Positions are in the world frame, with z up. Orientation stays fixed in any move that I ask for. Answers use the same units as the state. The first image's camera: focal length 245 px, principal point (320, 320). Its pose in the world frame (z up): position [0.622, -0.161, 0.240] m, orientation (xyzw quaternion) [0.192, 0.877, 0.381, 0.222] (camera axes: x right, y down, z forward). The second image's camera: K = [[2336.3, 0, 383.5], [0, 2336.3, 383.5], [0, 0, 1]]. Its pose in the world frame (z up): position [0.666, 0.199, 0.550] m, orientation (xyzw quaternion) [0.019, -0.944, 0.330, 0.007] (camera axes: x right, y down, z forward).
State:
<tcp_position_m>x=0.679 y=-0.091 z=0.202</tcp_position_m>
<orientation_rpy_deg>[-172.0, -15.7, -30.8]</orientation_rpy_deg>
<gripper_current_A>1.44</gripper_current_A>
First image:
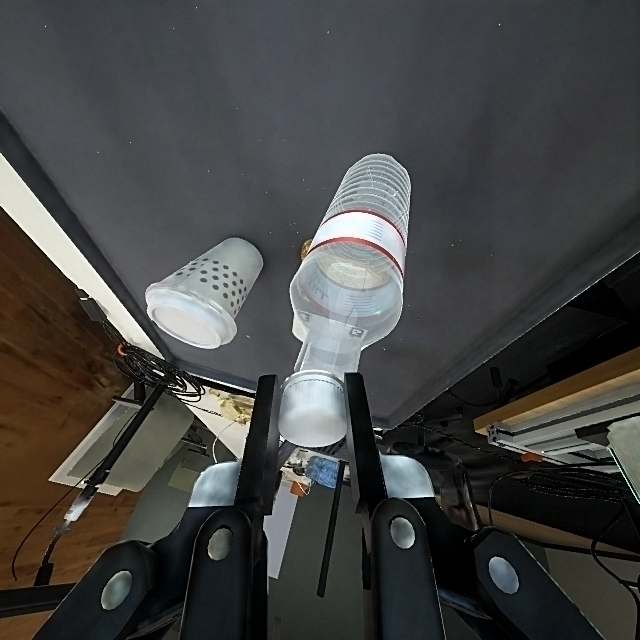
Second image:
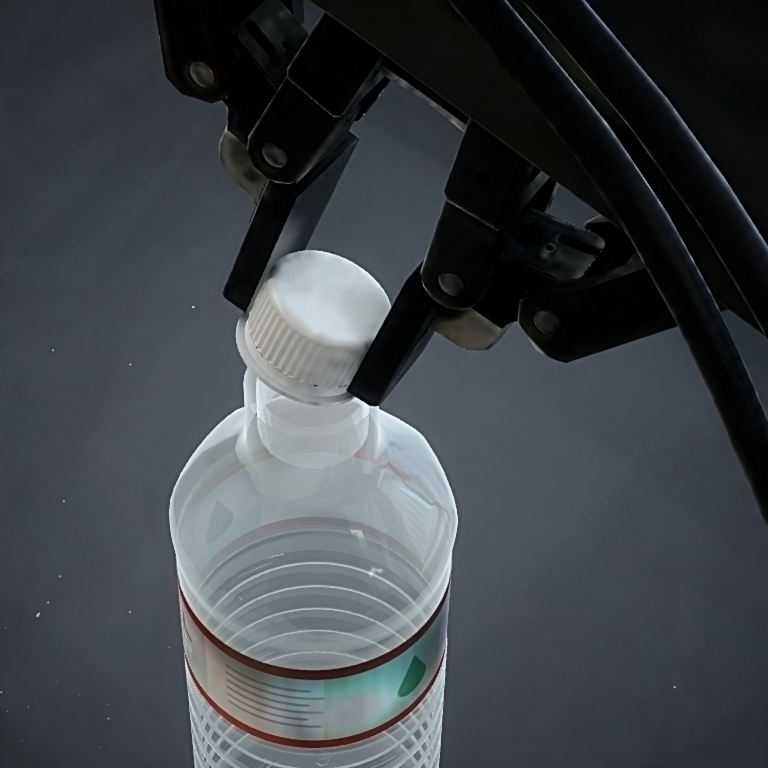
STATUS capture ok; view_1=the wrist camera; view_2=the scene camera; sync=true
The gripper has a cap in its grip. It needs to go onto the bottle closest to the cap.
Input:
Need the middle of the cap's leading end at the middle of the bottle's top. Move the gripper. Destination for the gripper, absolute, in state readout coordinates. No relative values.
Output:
x=0.677 y=-0.089 z=0.196
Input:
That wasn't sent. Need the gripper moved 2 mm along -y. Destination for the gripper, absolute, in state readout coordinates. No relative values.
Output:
x=0.679 y=-0.093 z=0.202
